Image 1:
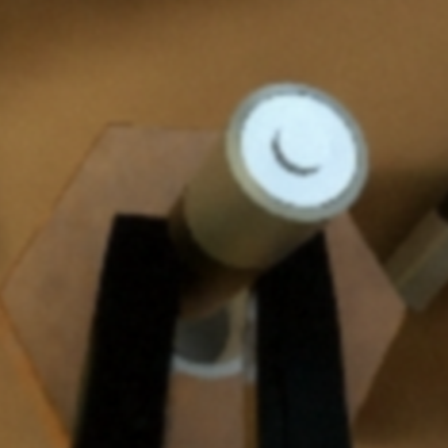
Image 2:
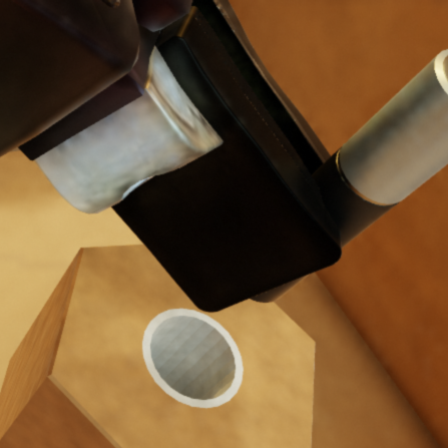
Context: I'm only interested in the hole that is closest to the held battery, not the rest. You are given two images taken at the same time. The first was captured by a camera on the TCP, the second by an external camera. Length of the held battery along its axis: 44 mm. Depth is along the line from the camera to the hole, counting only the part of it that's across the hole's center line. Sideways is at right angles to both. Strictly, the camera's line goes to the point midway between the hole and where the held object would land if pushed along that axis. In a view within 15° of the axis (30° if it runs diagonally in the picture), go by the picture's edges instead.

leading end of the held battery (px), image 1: (185, 273)
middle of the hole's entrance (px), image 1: (206, 301)
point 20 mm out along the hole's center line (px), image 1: (241, 277)
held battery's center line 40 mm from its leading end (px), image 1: (289, 162)
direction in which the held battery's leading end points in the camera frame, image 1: [-0.14, 0.40, 0.91]
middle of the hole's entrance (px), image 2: (193, 356)
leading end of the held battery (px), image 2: (255, 274)
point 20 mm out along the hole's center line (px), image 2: (257, 294)
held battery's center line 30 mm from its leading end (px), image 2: (393, 152)
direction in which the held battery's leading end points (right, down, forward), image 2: [-0.36, 0.46, 0.82]
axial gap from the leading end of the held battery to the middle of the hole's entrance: 17.7 mm
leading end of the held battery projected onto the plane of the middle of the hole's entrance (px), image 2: (200, 330)
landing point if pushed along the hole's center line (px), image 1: (161, 295)
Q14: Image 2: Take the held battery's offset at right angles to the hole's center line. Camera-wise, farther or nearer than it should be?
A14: Farther
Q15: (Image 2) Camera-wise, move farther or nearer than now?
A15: Nearer
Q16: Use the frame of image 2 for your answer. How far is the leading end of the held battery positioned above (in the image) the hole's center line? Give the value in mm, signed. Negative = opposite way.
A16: 2.3
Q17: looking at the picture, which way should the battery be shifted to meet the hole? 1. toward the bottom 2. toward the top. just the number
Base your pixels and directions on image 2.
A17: 1
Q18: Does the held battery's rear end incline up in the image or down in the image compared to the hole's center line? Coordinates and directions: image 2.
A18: down
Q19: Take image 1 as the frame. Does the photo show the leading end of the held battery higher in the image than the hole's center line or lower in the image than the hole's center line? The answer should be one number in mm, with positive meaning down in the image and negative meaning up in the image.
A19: -0.7
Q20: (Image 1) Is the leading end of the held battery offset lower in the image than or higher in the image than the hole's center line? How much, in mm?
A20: higher, 0.7 mm
